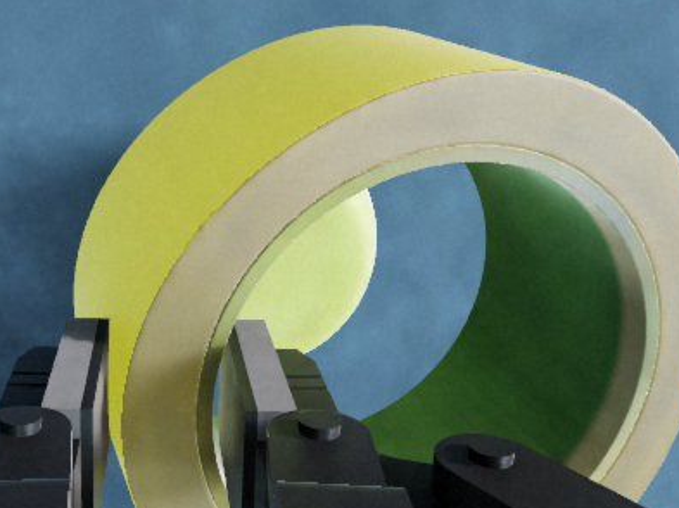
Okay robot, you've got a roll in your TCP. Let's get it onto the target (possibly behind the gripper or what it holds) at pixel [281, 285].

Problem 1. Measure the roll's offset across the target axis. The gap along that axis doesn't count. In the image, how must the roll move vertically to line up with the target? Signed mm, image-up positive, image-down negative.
-6.3 mm
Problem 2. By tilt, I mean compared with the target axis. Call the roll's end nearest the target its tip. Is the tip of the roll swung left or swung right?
It's swung left.
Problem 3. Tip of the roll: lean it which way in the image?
Right
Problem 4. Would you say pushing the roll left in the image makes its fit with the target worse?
No
